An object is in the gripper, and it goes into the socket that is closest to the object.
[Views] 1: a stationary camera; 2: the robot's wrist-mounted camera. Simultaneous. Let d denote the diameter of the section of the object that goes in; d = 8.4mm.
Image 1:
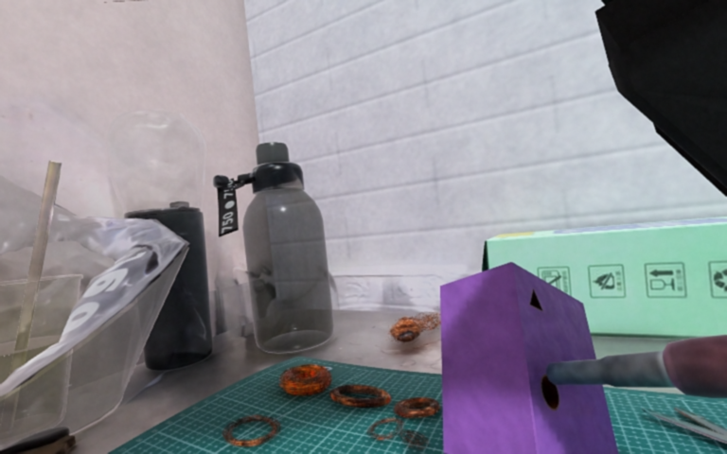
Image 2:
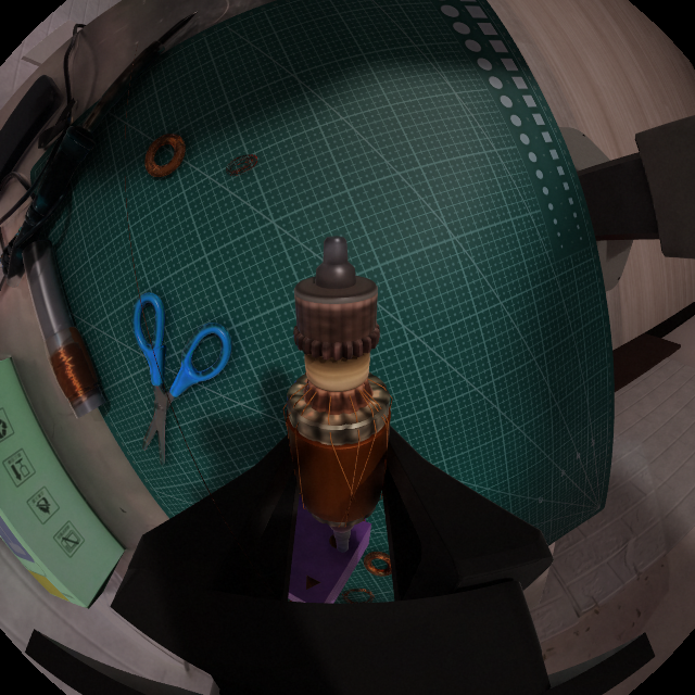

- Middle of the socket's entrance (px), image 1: [550, 392]
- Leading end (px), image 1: [550, 373]
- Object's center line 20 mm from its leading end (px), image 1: [624, 370]
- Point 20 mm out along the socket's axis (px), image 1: [621, 387]
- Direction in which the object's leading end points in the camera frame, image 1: [-0.63, 0.32, 0.71]
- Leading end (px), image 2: [342, 548]
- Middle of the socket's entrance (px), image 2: [338, 540]
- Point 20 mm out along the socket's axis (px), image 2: [337, 526]
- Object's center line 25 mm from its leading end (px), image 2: [341, 527]
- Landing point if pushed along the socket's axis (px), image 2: [342, 550]
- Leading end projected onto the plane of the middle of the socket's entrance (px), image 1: [539, 374]

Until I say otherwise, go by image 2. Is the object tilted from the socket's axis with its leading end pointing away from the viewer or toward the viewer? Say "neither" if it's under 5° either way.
neither

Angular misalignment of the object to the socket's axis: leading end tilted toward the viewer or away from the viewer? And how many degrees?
2.7° toward

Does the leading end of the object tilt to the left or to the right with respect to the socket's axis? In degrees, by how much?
0.3° left

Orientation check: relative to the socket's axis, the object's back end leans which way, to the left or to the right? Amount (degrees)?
0.3° right

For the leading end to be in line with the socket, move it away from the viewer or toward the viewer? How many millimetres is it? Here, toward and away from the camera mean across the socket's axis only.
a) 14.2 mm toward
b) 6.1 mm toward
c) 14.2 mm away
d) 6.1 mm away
d

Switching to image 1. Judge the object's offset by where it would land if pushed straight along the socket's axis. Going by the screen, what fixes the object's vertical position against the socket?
Bring it lower

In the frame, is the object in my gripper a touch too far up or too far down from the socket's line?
up
